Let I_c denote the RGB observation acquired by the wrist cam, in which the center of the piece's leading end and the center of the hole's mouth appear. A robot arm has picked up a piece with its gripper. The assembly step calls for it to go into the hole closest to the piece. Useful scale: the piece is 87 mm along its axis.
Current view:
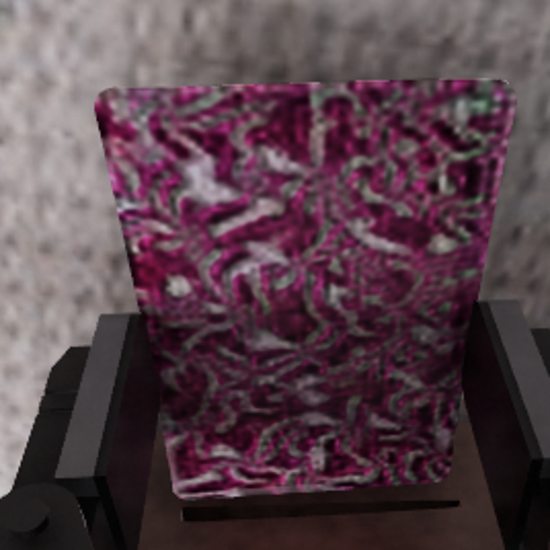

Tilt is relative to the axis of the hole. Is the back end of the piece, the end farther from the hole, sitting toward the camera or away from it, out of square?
Toward the camera

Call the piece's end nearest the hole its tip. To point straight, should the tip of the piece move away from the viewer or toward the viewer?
toward

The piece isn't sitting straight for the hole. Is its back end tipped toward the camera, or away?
Toward

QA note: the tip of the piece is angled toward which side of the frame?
Right

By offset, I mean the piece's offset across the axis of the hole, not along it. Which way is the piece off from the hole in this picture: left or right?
left
